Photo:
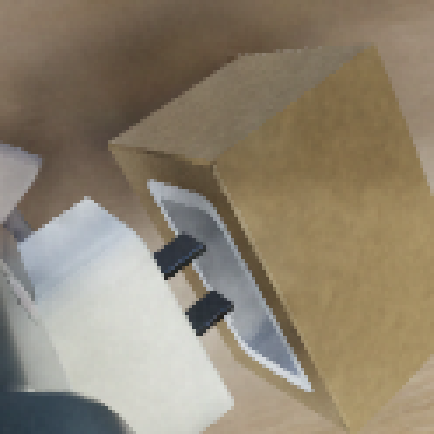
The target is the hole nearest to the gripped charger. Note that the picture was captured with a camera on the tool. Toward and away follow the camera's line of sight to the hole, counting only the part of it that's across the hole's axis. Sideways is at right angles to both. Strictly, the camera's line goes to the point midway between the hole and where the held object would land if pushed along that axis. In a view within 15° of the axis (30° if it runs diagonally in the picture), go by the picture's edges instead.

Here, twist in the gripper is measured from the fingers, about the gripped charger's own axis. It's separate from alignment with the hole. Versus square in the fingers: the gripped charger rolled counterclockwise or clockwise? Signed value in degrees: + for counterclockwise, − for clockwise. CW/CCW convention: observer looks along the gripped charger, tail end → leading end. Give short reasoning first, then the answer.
Across its leading end, its midline runs from [194, 236] to [226, 301]
Square in the fingers, that would run from [188, 234] to [232, 304]
So it's rolled about 15° clockwise
So: -15

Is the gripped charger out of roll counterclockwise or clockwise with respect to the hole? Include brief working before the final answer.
Across its leading end, its midline runs from [194, 236] to [226, 301]
Matched to the hole, that would run from [190, 234] to [229, 303]
So it's rolled about 9° clockwise
So: Clockwise

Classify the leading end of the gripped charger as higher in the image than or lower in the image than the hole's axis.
Higher

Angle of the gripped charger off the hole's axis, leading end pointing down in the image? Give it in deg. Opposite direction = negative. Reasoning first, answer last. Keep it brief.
Leading end at [210, 270]
20 mm back along its center line: [107, 348]
If it were straight, that would be at [108, 349]
The difference has a component of 1.1 px up in the image
At about 6.74 px/mm, that's 1.1 / 6.74 = 0.2 mm
Its tail end leans asin(0.2 / 20) = 1° that way, so its leading end points down in the image
So: 1
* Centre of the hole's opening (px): [230, 289]
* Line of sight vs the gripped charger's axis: 75°
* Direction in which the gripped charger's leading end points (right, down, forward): [0.77, -0.54, 0.34]
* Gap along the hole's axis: 5.0 mm
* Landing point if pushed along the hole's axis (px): [234, 251]
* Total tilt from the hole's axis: 1°
